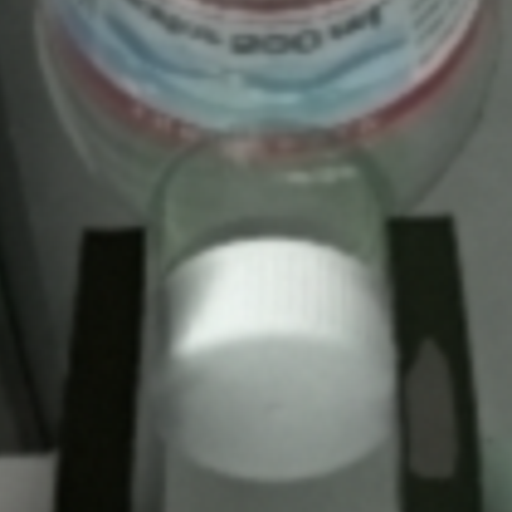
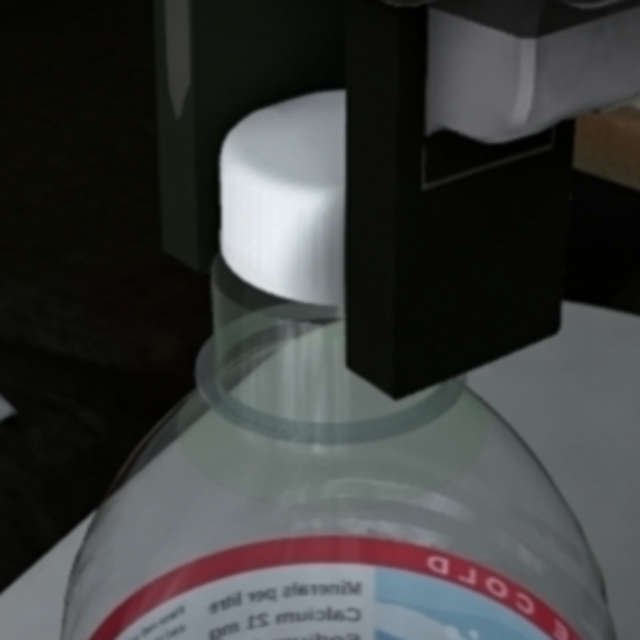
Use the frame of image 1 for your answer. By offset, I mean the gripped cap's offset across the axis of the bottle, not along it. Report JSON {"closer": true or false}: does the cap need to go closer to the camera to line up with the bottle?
{"closer": true}
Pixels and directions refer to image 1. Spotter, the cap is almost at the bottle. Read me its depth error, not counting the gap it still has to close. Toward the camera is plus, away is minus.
-3 mm
